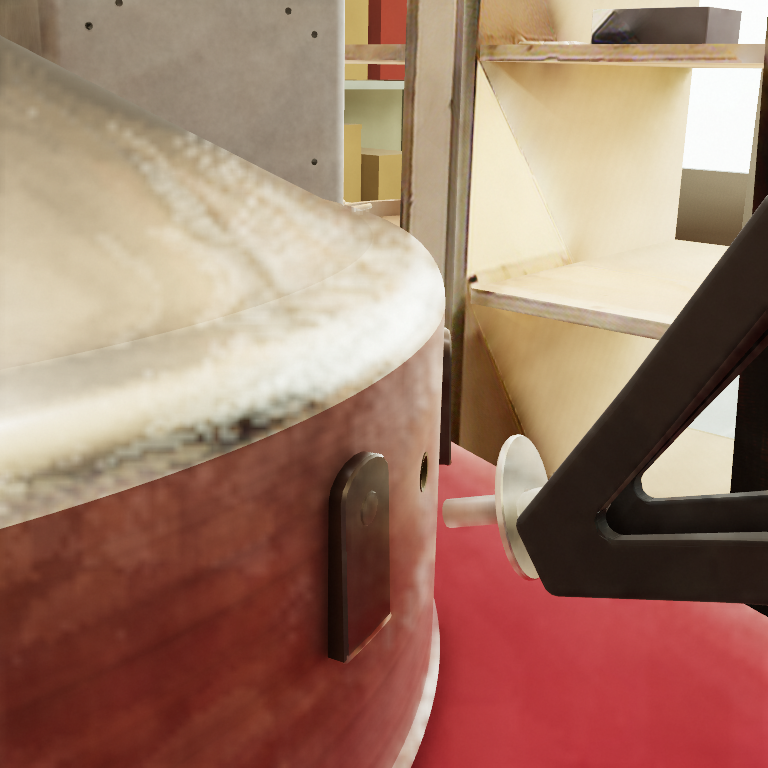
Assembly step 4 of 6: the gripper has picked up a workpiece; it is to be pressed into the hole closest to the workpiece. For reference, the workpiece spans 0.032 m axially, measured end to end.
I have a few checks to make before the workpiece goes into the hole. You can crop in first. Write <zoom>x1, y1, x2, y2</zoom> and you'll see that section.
<zoom>370, 400, 570, 600</zoom>
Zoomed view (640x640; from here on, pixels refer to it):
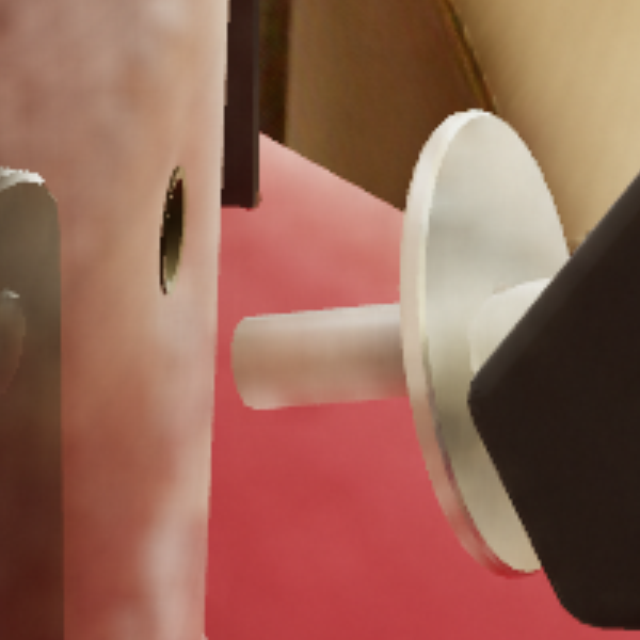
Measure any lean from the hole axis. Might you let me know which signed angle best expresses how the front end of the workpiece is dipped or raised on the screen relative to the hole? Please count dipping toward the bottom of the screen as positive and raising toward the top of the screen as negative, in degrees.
+10.5°
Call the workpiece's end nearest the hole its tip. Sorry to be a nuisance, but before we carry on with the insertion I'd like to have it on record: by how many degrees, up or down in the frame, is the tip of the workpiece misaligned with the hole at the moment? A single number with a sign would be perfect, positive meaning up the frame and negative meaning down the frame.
-10.5°
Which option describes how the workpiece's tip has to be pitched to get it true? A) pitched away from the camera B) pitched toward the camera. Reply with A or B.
B
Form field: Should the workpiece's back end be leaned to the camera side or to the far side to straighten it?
The back end should be leaned 17.5° to the far side.
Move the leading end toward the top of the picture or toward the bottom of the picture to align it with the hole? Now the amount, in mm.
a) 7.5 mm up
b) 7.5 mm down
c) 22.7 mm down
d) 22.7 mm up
a
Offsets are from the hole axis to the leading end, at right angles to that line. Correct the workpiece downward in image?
No
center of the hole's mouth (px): (177, 231)
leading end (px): (250, 363)
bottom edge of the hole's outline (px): (172, 283)
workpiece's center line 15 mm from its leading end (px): (482, 343)
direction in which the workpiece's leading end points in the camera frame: [-0.88, 0.14, 0.45]
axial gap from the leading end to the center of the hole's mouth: 5.1 mm
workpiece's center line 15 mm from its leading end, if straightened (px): (498, 390)
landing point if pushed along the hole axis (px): (168, 354)
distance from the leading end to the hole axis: 7.7 mm
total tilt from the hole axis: 20.3 deg
